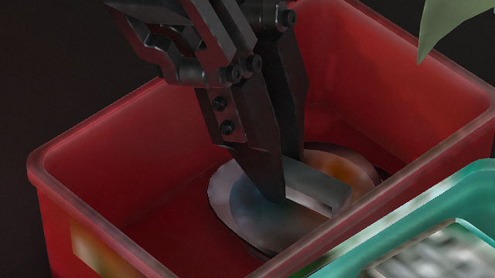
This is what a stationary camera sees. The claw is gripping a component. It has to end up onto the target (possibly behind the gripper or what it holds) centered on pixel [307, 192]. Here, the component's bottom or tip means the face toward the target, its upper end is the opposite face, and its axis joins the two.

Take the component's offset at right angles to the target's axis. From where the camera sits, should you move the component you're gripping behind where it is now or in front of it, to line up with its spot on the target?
Behind
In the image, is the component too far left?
Yes
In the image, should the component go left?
No
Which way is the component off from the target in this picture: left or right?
left
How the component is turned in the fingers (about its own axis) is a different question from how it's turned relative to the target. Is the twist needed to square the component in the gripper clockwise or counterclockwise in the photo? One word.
counterclockwise
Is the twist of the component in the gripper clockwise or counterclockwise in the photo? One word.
clockwise
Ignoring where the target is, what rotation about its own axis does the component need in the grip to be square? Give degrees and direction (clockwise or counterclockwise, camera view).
6° counterclockwise
